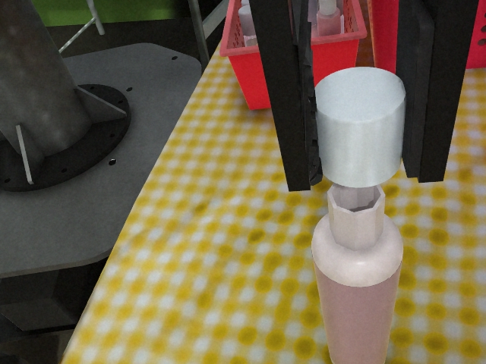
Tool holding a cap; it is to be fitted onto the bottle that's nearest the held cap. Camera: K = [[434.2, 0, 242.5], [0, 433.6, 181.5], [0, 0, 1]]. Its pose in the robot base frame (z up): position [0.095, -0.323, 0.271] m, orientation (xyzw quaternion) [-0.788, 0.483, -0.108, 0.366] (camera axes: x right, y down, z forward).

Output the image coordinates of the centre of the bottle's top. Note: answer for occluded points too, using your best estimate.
(355, 193)
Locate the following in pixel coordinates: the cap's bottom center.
(358, 158)
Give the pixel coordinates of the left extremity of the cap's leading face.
(317, 159)
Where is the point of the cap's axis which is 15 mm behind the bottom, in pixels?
(358, 122)
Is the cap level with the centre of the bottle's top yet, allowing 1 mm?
no
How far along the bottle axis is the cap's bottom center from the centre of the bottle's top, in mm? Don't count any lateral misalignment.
24 mm
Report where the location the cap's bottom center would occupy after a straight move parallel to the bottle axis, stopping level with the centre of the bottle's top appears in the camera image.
(358, 206)
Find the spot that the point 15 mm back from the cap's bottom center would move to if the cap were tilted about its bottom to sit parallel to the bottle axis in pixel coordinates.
(358, 122)
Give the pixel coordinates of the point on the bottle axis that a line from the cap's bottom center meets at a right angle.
(355, 146)
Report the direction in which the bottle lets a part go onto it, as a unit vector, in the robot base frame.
[0.00, 0.00, -1.00]
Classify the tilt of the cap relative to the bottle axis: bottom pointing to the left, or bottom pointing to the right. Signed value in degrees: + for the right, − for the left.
+0.8
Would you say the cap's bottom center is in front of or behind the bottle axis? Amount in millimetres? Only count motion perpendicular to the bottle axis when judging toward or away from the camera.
in front, 6 mm
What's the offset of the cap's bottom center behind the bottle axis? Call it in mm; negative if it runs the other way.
-6
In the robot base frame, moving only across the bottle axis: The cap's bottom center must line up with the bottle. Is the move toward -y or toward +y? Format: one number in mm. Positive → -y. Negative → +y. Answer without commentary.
-3
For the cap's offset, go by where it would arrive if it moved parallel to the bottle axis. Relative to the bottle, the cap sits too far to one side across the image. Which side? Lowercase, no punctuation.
right
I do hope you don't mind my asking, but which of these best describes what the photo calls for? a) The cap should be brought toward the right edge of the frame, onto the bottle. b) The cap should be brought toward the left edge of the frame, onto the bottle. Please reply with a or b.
b
